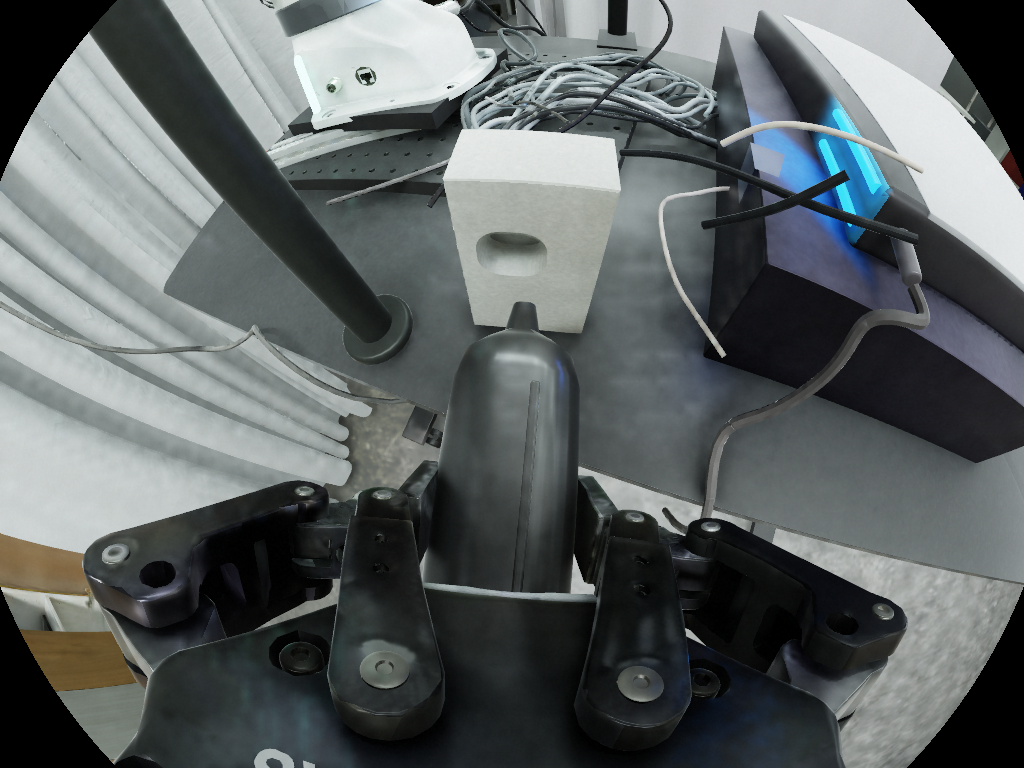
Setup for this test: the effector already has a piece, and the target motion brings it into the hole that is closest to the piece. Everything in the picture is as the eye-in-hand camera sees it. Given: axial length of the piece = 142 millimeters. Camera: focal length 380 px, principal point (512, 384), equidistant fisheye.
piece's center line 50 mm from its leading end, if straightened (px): (511, 426)
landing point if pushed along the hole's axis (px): (530, 254)
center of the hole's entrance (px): (511, 255)
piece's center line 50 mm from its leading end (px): (513, 425)
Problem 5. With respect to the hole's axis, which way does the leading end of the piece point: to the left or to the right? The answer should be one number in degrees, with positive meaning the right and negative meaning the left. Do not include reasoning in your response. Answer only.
-1
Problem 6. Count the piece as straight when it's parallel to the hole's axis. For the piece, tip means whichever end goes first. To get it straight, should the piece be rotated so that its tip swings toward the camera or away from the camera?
Toward the camera
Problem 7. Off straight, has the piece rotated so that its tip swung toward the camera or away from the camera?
Away from the camera
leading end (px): (524, 307)
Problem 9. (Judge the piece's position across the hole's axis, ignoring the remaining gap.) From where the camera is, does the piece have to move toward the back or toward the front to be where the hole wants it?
back
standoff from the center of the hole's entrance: 29.0 mm
